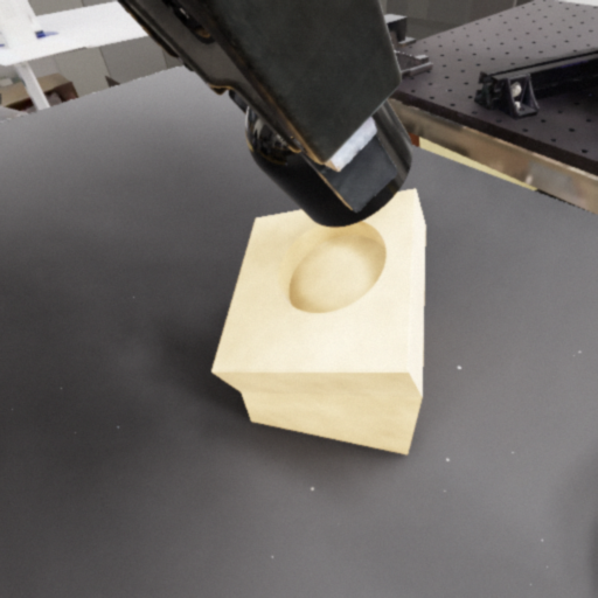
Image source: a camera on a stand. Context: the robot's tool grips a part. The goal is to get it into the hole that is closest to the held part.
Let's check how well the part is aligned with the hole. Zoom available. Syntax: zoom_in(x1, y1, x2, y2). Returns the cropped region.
zoom_in(210, 30, 580, 400)
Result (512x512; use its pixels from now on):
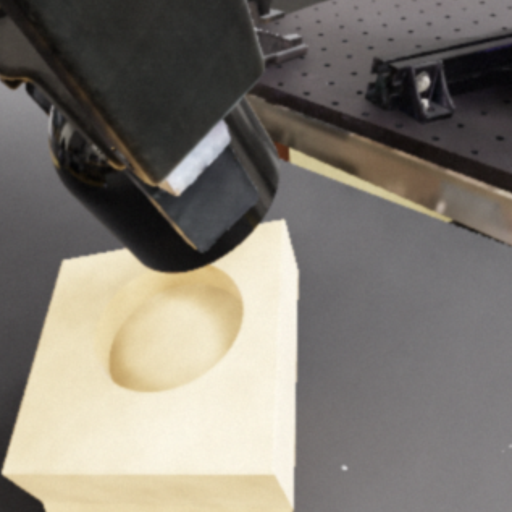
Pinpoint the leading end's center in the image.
[197, 198]
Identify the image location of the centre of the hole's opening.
[164, 323]
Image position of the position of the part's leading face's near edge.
[231, 252]
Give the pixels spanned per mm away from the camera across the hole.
2.1
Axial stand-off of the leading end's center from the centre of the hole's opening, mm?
30.8 mm
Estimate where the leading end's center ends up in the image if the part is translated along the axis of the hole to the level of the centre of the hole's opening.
[224, 263]
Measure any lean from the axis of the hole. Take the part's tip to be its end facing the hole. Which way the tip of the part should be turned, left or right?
It should be turned to the left.
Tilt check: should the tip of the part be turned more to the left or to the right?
left
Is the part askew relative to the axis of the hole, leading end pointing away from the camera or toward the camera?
away
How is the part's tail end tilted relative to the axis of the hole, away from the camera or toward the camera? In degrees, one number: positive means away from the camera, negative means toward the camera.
-4
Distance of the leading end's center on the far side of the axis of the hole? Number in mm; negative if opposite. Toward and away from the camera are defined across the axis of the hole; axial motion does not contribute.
12.4
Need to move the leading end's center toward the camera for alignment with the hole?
yes
